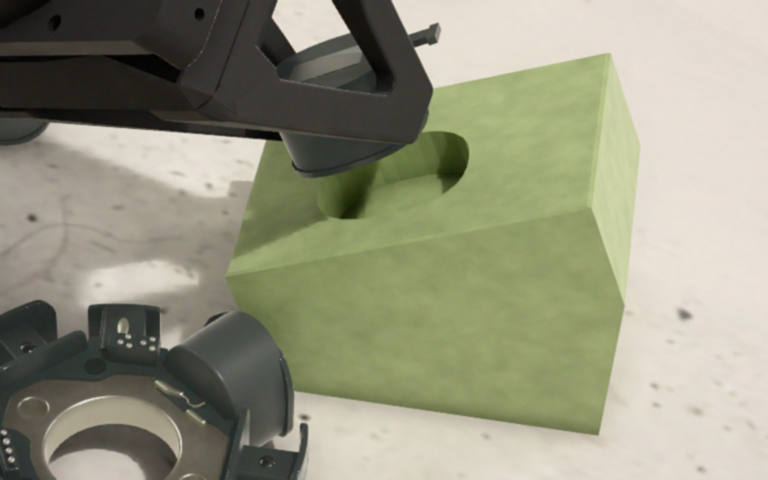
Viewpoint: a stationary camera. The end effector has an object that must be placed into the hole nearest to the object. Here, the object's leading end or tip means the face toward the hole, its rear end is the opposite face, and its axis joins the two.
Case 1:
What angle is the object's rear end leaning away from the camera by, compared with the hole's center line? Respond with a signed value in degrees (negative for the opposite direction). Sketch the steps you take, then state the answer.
Leading end at (361, 139)
20 mm back along its center line: (326, 66)
If it were straight, that would be at (333, 67)
The difference has a component of 5.0 px away from the camera
At about 2.11 px/mm, that's 5.0 / 2.11 = 2.4 mm
Its rear end leans asin(2.4 / 20) = 7° that way, so its leading end points towards the camera
So: 7

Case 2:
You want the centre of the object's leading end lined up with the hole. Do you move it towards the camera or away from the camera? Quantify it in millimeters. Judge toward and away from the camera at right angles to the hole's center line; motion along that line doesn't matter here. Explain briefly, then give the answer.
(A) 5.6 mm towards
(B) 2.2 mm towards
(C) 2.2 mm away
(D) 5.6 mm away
Leading end at (361, 139), hole at (392, 174)
Gap along the axis ≈ 12.9 mm
Pushed straight in, it lands at (379, 185)
Its miss has a component of 4.8 px towards the camera
Scale that way ≈ 2.22 px/mm
Offset = 4.8 / 2.22 = 2.2 mm
So: C

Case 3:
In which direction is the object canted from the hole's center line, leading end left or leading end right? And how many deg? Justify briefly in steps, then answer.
Leading end at (361, 139)
20 mm back along its center line: (326, 66)
If it were straight, that would be at (333, 67)
The difference has a component of 5.8 px left
At about 4.45 px/mm, that's 5.8 / 4.45 = 1.3 mm
Its rear end leans asin(1.3 / 20) = 4° that way, so its leading end points right
So: Right, 4°

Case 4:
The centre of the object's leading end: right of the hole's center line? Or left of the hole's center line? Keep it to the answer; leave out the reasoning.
Left

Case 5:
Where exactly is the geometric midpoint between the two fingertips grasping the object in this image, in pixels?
(362, 115)

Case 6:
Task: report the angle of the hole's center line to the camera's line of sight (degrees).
59°

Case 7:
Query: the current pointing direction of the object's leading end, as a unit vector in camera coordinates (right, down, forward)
[0.39, 0.82, 0.43]

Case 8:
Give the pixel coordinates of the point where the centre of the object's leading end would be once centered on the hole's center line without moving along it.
(375, 129)
